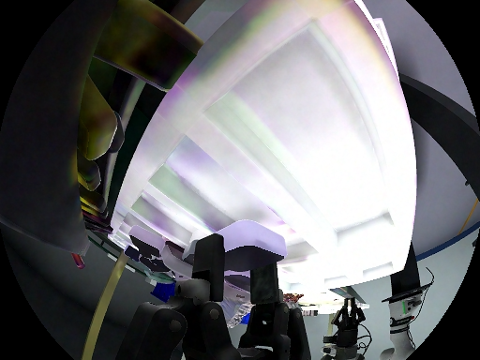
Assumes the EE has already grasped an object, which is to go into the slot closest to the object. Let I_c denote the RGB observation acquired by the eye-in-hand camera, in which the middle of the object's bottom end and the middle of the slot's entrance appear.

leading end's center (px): (242, 240)
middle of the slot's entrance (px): (246, 226)
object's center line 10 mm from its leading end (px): (243, 253)
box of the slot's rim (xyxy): [148, 132, 321, 262]
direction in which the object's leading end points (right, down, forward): [-0.05, -0.70, 0.71]
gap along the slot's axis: 7.5 mm
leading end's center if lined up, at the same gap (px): (243, 235)
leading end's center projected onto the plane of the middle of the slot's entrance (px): (244, 231)
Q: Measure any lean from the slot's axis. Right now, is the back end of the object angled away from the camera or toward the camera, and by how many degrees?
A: Toward the camera, 1.9 degrees
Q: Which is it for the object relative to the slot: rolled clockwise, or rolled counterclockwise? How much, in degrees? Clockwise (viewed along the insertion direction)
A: 2.0° clockwise
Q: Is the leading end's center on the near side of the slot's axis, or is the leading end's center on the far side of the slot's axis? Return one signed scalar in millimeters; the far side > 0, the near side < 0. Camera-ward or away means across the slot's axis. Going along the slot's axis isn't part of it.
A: +8.0
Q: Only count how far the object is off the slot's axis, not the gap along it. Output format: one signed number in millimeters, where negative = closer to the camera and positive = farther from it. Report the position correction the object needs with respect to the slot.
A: -8.0
